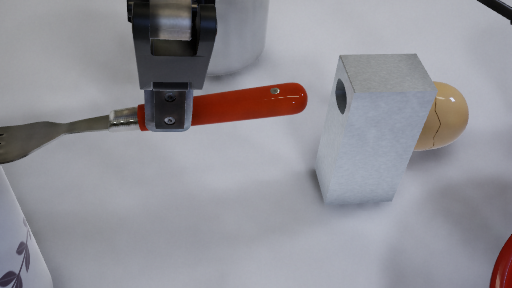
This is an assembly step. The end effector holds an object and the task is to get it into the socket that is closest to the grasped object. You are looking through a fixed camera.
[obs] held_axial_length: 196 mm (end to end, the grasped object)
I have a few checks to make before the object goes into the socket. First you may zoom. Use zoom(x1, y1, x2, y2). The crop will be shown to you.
zoom(180, 0, 390, 210)
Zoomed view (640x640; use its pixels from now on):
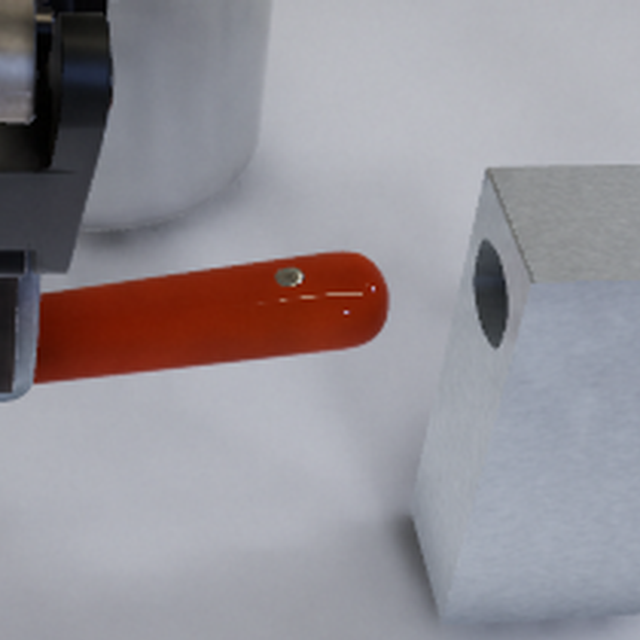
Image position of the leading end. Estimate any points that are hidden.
[388, 293]
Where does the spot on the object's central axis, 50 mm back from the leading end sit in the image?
[94, 333]
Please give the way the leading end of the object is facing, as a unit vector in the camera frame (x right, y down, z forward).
[0.99, -0.14, 0.05]
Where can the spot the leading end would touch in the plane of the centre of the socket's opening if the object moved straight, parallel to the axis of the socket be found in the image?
[488, 291]
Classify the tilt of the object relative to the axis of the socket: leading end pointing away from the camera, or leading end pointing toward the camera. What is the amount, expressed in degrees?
Toward, 4 deg
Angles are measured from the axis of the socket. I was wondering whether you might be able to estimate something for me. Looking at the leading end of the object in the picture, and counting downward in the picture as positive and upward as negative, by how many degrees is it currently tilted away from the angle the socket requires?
-6°
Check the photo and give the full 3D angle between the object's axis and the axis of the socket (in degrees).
7 deg
